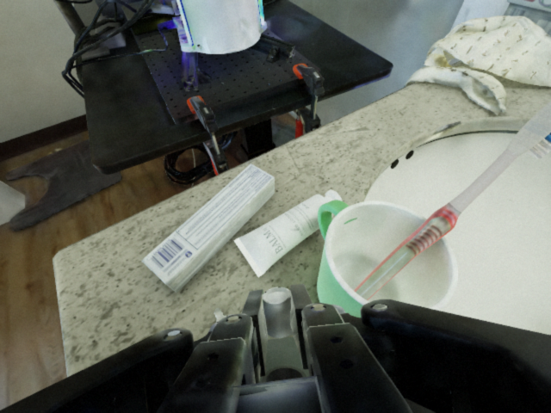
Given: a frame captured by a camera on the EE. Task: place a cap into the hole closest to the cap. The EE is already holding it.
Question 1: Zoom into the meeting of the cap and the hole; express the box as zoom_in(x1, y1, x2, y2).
zoom_in(170, 193, 390, 413)
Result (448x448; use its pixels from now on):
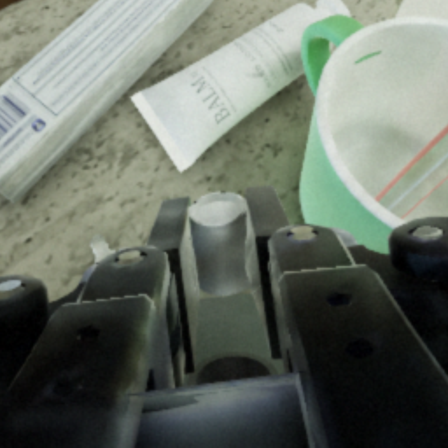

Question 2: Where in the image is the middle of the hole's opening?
[233, 378]

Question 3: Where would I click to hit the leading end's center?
[227, 271]

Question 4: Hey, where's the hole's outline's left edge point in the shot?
[195, 381]

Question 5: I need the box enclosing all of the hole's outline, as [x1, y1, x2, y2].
[195, 356, 271, 404]

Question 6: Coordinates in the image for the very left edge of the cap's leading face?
[192, 276]

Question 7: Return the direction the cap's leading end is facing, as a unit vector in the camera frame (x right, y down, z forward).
[0.14, 0.97, 0.22]

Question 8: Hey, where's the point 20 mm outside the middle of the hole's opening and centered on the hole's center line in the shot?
[228, 301]

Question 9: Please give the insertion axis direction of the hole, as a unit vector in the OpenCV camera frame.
[0.06, 1.00, -0.05]

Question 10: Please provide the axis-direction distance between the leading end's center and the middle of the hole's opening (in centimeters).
3.32 cm

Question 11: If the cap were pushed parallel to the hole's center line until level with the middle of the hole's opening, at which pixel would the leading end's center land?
[237, 412]

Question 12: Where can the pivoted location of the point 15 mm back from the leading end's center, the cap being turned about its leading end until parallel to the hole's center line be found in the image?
[223, 209]

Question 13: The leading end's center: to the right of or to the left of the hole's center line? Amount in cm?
Right, 0.04 cm

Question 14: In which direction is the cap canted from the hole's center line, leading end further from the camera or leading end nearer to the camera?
Further

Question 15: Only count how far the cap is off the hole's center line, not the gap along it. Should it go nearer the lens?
No

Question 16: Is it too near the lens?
Yes
